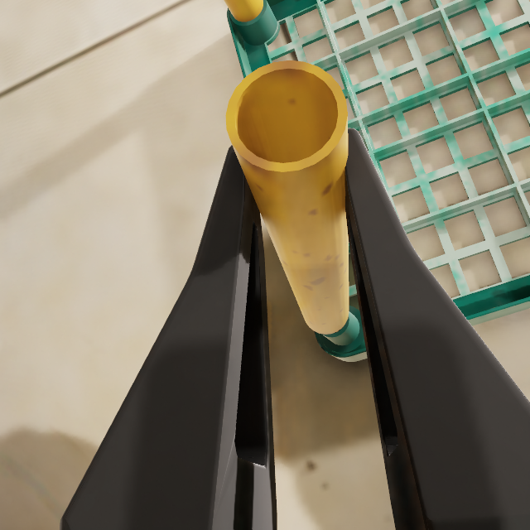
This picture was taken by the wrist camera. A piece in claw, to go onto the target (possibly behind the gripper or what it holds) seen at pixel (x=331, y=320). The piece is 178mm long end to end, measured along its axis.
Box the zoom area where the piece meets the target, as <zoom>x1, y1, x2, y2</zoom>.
<zoom>270, 260, 380, 370</zoom>
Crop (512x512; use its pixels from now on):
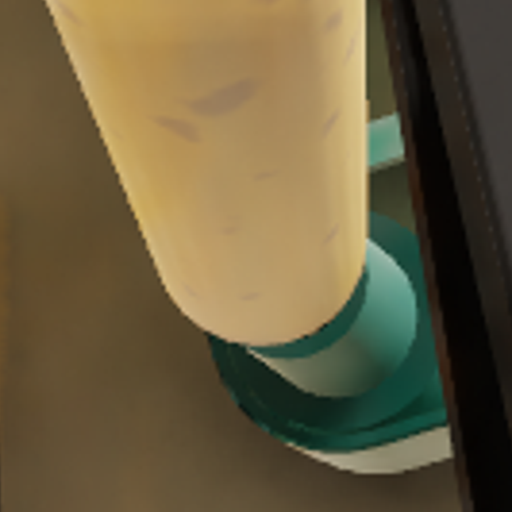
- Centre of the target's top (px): (287, 279)
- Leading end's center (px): (260, 240)
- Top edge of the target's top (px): (285, 198)
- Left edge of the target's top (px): (208, 284)
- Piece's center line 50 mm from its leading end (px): (236, 124)
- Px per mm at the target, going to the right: 10.3
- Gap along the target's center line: 9.9 mm
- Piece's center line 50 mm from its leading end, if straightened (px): (104, 115)
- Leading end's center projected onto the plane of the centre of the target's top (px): (285, 260)
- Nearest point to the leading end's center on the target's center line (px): (263, 259)
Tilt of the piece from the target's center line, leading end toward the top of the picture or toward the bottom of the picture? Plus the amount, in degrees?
Up, 1°
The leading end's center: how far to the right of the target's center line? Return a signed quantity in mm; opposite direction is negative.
-0.2
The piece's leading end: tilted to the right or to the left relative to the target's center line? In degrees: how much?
Left, 12°
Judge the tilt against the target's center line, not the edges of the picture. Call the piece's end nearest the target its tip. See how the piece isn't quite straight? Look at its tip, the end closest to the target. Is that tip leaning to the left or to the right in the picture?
Left
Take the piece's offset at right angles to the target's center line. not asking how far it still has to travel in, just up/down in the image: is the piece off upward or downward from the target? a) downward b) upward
b
